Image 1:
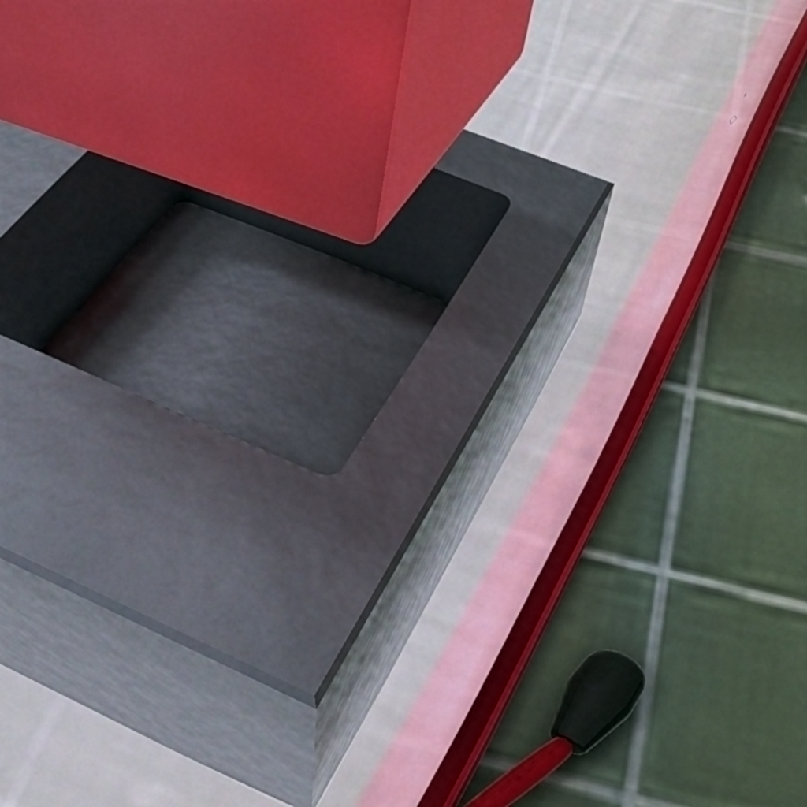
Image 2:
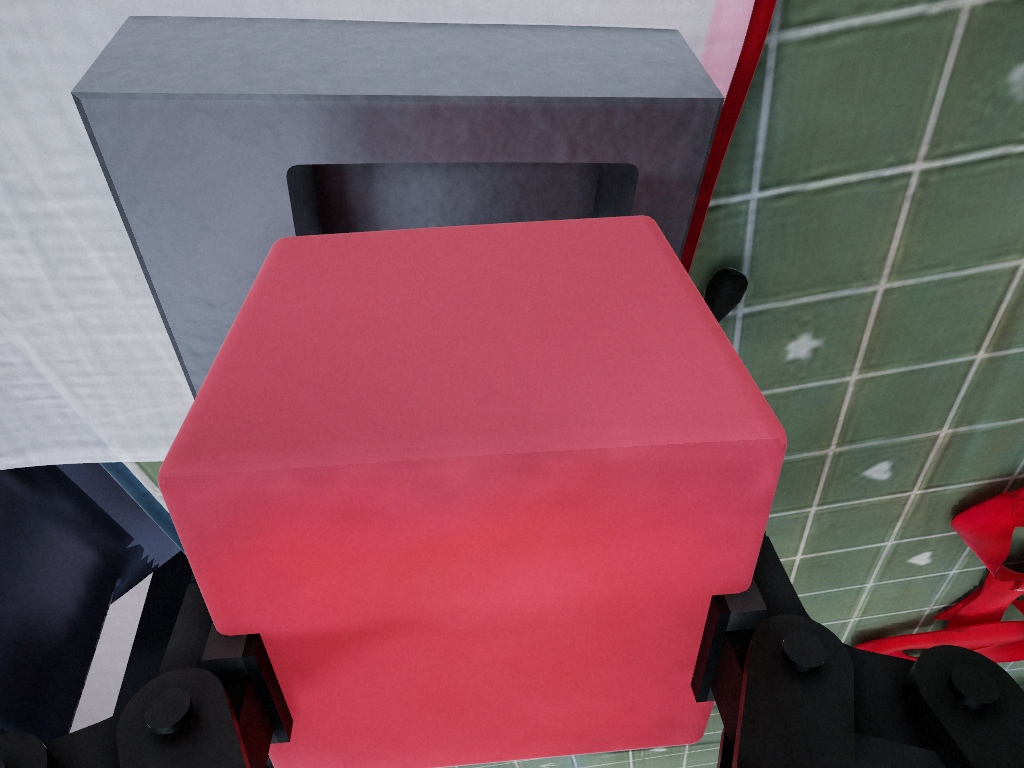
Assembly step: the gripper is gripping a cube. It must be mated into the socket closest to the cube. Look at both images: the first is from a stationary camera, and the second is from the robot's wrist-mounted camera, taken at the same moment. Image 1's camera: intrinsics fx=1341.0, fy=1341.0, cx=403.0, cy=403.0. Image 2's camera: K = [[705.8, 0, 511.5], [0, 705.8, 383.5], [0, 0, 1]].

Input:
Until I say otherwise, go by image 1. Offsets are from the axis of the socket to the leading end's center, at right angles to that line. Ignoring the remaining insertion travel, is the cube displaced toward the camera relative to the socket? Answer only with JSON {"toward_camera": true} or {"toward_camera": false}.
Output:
{"toward_camera": false}

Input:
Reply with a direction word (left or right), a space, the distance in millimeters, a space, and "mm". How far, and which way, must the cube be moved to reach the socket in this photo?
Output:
left 3.3 mm

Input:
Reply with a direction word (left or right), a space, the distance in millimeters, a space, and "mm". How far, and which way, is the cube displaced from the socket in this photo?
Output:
right 3.3 mm

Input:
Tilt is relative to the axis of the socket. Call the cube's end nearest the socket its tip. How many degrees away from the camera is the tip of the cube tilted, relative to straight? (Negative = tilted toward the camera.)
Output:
-9°

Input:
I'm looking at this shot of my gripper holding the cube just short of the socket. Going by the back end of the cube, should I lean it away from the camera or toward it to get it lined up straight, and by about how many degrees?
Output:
Toward the camera, 9°

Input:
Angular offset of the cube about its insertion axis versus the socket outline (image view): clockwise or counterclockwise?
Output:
counterclockwise

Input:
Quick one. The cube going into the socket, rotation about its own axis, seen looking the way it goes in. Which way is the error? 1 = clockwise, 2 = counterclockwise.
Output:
2

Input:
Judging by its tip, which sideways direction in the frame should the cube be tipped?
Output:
Right

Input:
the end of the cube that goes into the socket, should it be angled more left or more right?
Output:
right

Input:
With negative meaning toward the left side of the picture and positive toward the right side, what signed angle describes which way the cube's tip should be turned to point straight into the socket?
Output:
+4°
